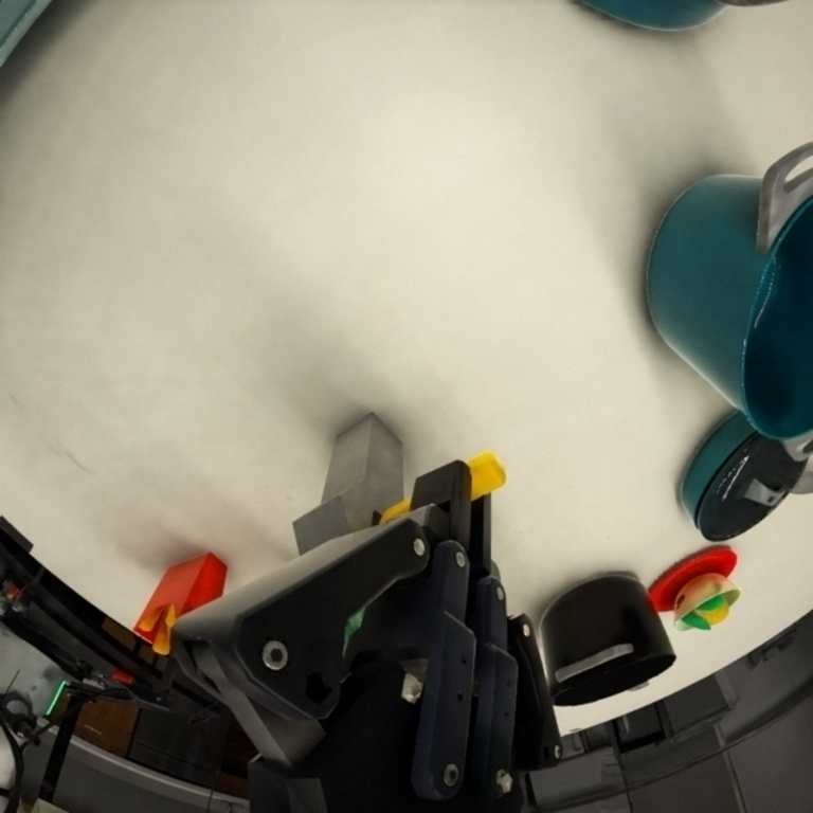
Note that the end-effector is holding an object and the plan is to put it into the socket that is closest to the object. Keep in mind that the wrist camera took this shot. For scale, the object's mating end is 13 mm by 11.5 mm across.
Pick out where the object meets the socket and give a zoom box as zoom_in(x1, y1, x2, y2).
zoom_in(330, 490, 440, 600)
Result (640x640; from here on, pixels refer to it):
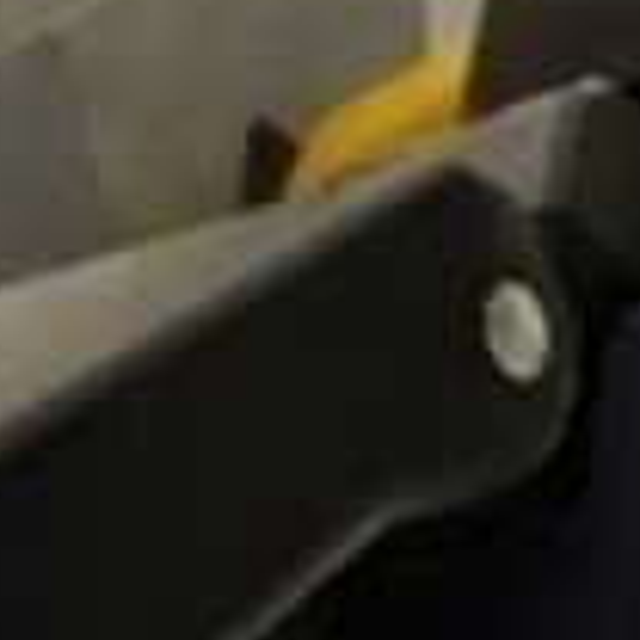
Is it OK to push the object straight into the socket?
Not yet. Twist the object 19.5 degrees counterclockwise, as seen from its back end. Then push it straight in.
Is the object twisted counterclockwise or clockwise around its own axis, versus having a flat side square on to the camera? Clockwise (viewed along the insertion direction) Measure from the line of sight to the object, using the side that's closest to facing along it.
counterclockwise
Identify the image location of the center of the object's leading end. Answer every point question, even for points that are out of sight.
x=326, y=227
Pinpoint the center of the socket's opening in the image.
x=310, y=245
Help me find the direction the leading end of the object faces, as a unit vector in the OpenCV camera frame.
[-0.79, 0.54, 0.29]
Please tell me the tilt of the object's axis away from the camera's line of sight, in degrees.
62.2
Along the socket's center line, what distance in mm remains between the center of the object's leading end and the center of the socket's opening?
1.6 mm
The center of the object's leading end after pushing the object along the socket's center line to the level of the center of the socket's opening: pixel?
x=307, y=237
